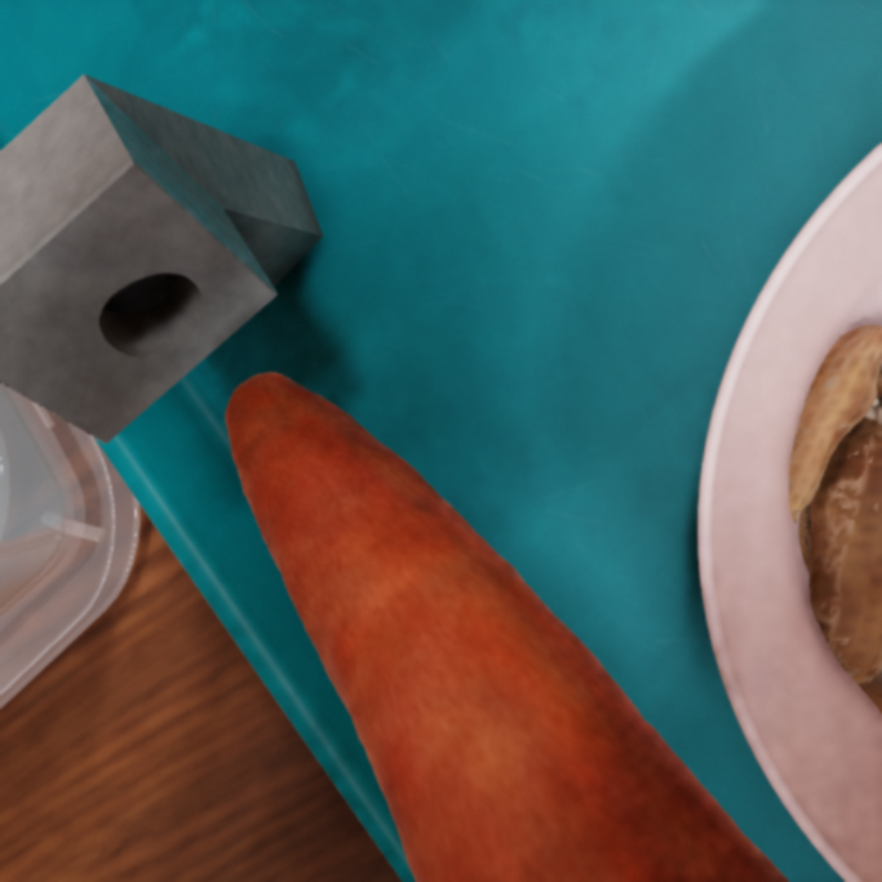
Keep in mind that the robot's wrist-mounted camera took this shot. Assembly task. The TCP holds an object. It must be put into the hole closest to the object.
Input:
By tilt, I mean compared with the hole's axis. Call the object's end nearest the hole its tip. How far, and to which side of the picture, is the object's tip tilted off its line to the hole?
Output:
2.1° to the left

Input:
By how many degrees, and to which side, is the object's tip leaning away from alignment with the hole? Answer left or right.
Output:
2.1 degrees, left

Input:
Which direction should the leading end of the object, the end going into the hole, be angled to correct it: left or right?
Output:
right

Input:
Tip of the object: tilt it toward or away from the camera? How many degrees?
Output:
Toward, 3.8°

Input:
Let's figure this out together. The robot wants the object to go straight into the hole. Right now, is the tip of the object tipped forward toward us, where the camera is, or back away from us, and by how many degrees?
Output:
Back away from us, 3.8 degrees.

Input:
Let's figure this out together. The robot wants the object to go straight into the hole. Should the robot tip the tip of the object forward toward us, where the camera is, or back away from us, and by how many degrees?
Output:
Forward toward us, 3.8 degrees.

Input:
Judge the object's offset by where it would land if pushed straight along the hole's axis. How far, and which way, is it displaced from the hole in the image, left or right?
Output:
6.7 mm right

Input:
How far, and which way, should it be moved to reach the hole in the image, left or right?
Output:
6.7 mm left

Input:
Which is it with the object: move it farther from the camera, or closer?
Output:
Move it closer to the camera, 1.7 mm.

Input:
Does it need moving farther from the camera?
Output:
No.

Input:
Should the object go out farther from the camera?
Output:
No
